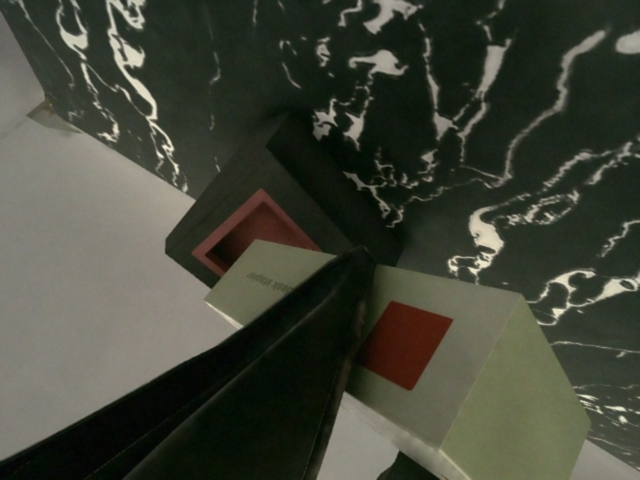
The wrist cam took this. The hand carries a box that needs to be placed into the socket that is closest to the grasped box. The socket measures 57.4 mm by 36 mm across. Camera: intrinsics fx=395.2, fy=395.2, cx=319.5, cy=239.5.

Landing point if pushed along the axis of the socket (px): [261, 281]
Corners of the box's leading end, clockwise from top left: [255, 238], [328, 313], [286, 370], [202, 299]
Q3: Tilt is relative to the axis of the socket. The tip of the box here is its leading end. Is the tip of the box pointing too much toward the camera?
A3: No
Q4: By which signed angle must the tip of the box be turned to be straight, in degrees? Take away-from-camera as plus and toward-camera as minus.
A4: -9°
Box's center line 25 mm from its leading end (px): [303, 322]
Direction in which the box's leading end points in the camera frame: [-0.57, -0.09, 0.81]
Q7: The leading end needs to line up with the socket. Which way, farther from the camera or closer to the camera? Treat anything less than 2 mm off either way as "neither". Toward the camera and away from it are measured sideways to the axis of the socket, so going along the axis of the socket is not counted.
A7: Closer
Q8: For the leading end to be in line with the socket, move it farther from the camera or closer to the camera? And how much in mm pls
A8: 4.1 mm closer
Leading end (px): [271, 307]
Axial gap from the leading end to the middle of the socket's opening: 23.3 mm
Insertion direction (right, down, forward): [-0.33, -0.38, 0.86]
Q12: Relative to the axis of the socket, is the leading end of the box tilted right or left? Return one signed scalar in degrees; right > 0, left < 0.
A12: -21
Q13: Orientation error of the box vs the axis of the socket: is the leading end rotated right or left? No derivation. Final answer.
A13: Left
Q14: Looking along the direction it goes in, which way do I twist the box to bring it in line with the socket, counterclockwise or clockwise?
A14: Twist it 3° counterclockwise.
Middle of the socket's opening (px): [275, 266]
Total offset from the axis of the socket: 10.2 mm
